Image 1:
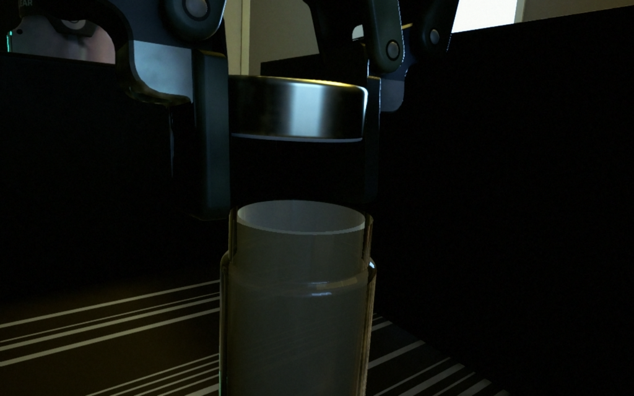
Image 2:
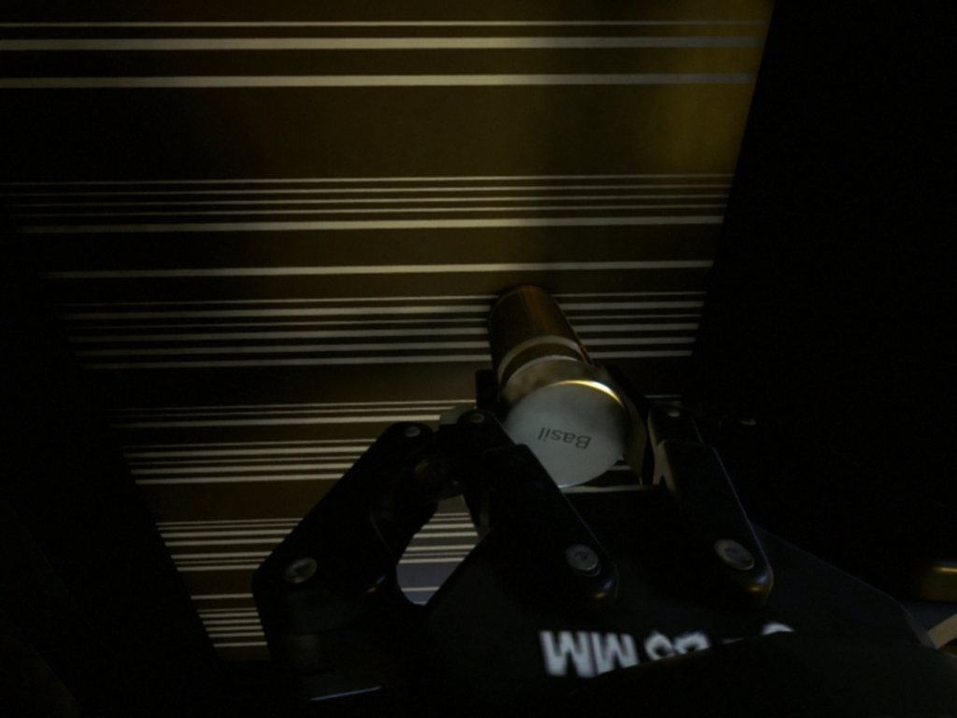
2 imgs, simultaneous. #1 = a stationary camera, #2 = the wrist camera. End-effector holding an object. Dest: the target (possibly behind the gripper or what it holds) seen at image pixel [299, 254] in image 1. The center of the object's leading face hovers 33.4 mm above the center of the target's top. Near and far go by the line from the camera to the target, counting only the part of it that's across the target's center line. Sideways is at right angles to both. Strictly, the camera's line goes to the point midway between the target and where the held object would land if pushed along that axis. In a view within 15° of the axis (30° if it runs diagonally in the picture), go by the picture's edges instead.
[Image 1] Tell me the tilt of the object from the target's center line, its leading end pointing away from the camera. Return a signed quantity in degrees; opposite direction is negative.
1

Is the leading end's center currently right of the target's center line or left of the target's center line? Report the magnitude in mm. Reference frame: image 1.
left, 6.2 mm

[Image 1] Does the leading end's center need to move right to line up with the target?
yes

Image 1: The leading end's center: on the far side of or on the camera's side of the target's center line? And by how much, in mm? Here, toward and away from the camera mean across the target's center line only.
far side, 4.7 mm

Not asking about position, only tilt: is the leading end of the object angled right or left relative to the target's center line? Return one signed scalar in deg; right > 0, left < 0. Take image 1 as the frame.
0

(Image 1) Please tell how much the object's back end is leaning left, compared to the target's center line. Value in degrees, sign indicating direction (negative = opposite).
0

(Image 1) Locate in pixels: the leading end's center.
[283, 134]

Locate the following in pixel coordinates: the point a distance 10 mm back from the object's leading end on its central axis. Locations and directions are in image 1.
[284, 97]

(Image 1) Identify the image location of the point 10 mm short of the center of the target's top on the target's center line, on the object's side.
[301, 220]

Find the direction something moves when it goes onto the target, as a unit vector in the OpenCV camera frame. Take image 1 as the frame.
[-0.06, 0.98, 0.20]

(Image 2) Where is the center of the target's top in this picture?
[545, 384]

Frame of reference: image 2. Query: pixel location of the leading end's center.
[556, 413]

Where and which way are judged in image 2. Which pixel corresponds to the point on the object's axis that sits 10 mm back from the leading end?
[562, 431]

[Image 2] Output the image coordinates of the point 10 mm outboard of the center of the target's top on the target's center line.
[550, 396]

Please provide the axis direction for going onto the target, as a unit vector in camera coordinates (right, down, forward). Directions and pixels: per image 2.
[-0.03, -0.45, 0.89]

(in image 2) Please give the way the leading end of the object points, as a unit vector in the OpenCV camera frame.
[-0.03, -0.46, 0.89]

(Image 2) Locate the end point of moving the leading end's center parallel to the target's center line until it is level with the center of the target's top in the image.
[540, 369]

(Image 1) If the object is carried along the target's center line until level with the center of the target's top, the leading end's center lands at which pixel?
[278, 248]
